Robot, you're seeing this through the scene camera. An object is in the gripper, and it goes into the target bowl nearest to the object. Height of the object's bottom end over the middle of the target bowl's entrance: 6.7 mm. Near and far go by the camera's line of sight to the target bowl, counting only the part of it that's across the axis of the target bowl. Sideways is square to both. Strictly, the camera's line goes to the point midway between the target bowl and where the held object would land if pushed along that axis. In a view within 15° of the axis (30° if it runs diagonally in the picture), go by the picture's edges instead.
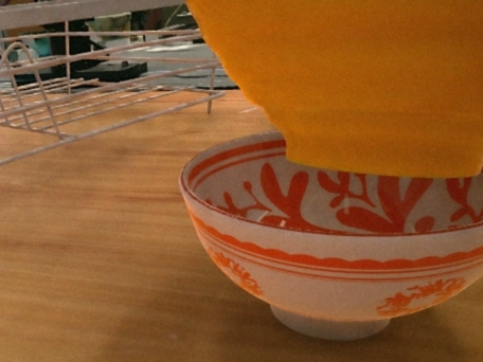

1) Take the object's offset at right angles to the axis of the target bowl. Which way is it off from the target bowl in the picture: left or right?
Right

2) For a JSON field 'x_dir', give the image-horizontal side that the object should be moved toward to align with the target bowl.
left

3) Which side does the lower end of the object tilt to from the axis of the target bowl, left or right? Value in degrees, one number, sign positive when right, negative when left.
-3

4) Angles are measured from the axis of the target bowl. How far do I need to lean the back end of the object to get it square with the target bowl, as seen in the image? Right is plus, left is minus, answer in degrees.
-3°

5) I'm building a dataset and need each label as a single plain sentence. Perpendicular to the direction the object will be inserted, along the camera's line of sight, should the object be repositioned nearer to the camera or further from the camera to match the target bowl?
It should be repositioned further from the camera.

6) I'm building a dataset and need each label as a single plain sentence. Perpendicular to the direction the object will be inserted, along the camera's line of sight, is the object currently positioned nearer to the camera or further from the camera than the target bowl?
It is positioned nearer to the camera.

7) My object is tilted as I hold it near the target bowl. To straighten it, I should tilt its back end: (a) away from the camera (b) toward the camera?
b

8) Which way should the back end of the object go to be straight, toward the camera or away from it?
Toward the camera, by 12°.

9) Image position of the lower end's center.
(376, 163)

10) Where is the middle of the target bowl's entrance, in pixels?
(341, 167)

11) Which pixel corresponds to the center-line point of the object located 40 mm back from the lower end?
(400, 26)

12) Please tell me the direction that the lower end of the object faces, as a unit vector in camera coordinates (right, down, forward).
[-0.04, 0.95, 0.30]

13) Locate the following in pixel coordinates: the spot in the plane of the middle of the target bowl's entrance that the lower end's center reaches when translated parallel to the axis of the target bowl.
(374, 183)
